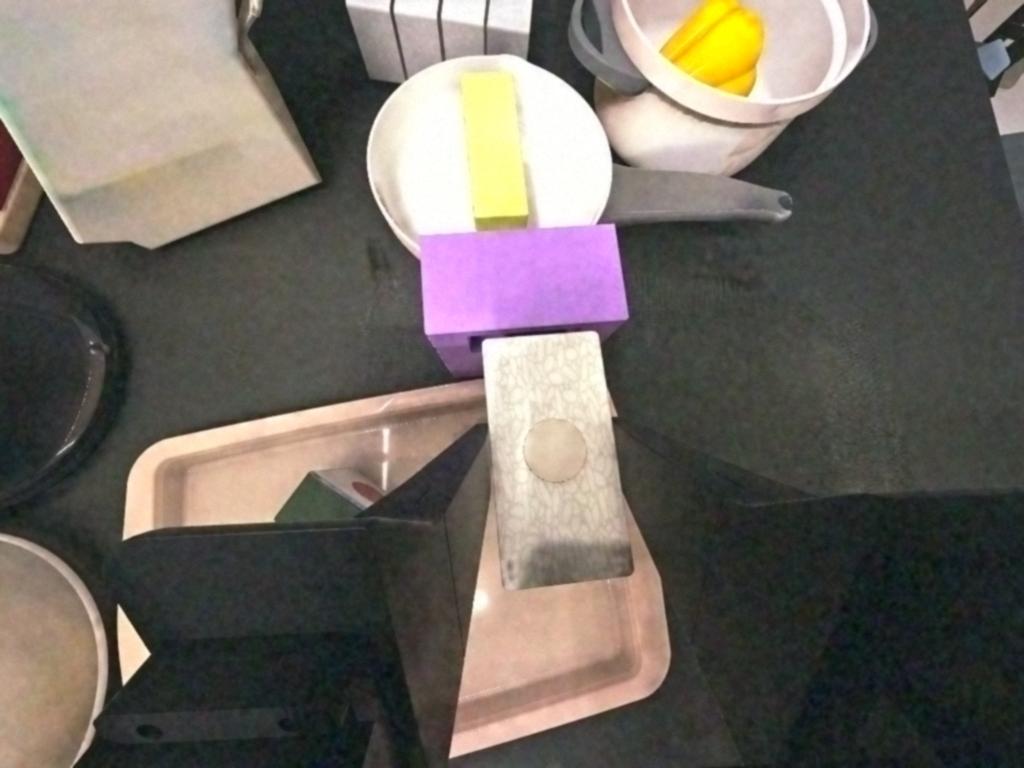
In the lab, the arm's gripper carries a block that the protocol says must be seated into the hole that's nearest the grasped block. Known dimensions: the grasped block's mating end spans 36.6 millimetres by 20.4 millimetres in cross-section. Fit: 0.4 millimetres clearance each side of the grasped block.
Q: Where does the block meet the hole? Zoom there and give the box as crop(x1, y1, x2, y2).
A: crop(360, 230, 760, 630)
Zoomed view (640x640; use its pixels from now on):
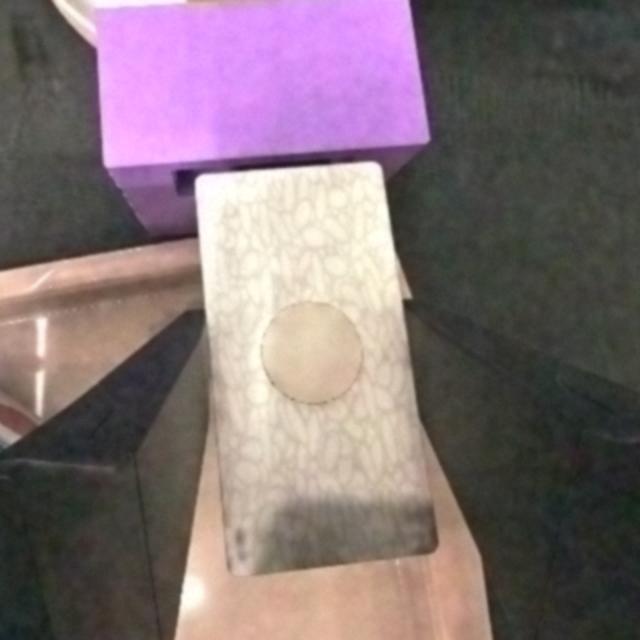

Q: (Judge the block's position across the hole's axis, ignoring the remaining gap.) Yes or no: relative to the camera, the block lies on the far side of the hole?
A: No

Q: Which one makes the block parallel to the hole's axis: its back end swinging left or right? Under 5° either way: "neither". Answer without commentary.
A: neither

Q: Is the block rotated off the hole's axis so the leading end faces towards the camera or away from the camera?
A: Away

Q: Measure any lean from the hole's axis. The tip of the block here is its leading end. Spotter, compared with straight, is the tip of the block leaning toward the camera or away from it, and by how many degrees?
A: Away from the camera, 3°

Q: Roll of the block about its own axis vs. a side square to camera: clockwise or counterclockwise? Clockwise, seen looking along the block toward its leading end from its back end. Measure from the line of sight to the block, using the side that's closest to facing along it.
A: Clockwise

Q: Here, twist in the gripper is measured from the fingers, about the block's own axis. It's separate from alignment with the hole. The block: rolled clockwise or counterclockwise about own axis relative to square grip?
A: Clockwise

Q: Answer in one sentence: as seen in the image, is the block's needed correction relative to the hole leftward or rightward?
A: Its needed correction is leftward.

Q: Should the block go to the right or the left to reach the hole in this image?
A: The left

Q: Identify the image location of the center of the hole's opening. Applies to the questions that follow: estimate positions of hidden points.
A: [259, 178]

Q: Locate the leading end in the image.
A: [282, 183]

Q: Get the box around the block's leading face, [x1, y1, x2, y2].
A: [194, 159, 381, 204]

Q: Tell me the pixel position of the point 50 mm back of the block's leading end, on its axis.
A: [310, 432]

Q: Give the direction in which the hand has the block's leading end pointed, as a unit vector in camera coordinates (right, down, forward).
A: [-0.09, -0.97, 0.21]

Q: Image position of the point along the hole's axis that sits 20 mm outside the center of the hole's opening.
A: [268, 268]

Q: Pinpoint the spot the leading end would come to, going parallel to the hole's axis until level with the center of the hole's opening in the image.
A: [281, 169]
